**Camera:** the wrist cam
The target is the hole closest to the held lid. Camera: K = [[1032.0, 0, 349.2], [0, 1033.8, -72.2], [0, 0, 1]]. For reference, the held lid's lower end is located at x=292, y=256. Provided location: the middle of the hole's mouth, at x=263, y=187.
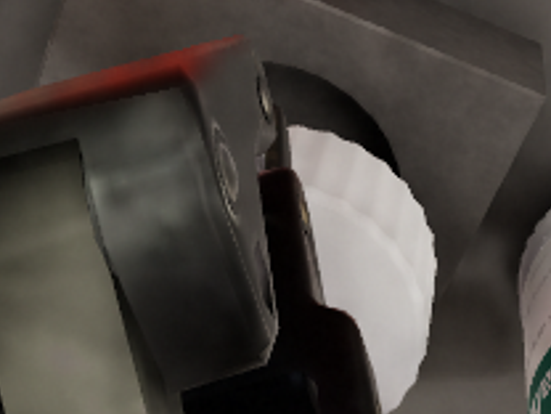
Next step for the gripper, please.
Swing the held lid's tail end 3 deg to the far side, pivoting on its leading end. Move the held lid 9 mm left and 3 mm to the near side. Then push it straight in.
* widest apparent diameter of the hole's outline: 278 px
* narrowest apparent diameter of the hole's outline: 236 px
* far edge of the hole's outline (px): x=227, y=295
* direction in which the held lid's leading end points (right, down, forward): [0.12, -0.26, 0.96]
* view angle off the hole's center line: 35 deg
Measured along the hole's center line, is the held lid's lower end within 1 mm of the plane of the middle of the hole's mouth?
no
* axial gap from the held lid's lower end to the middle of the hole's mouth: 12 mm
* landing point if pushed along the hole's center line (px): x=303, y=217
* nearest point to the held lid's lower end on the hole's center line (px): x=249, y=224
